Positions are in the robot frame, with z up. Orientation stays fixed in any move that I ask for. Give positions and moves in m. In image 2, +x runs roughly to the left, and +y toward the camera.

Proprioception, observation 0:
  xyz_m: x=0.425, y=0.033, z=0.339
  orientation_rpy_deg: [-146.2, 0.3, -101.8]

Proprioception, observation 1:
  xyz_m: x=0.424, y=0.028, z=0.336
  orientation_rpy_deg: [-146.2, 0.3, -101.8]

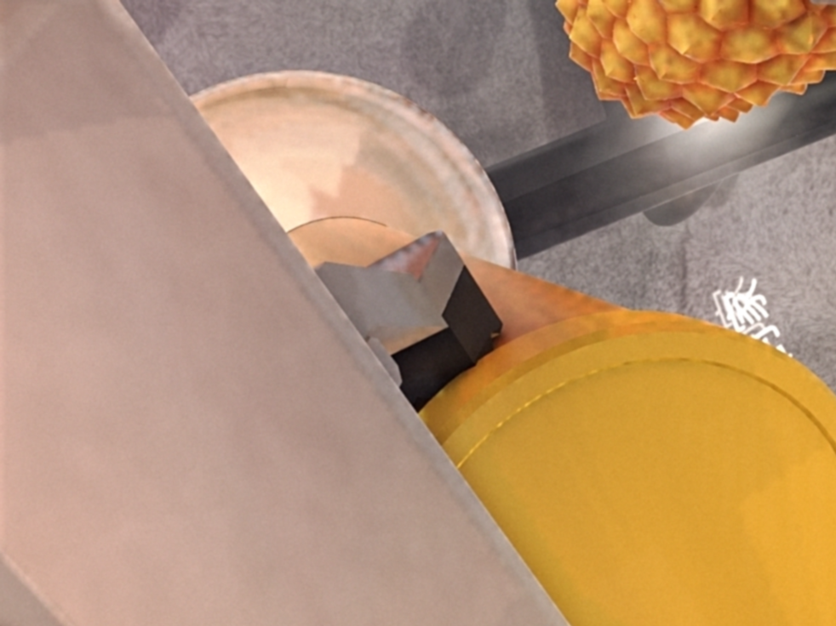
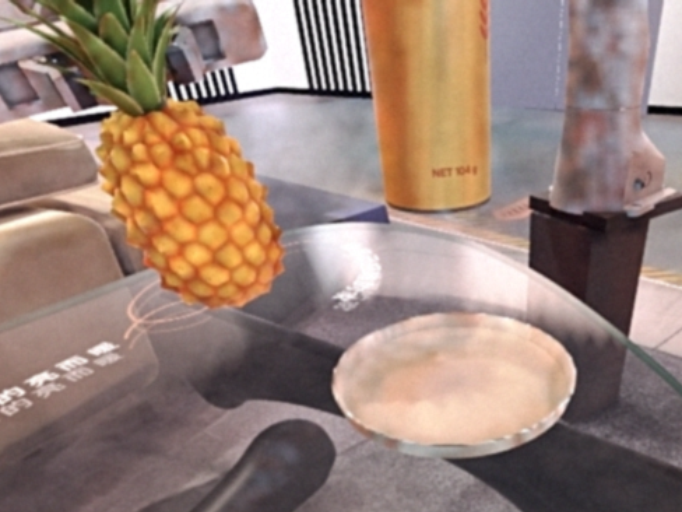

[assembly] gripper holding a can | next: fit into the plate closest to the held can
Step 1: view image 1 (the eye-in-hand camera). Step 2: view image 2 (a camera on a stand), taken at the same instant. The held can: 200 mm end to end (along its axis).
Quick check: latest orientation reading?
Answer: [-146.2, 0.3, -101.8]
